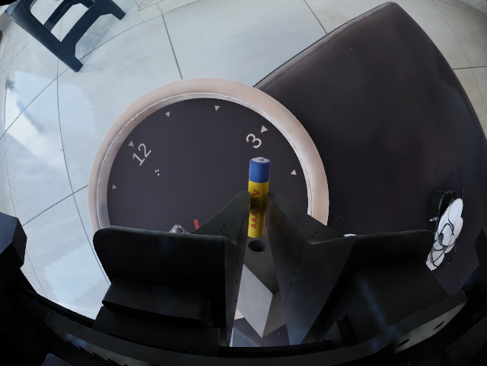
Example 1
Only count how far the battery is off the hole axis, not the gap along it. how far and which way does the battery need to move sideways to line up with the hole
2.4 mm right
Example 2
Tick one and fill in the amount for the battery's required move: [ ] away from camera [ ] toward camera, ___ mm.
Toward camera, 2.9 mm
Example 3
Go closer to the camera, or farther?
Closer.
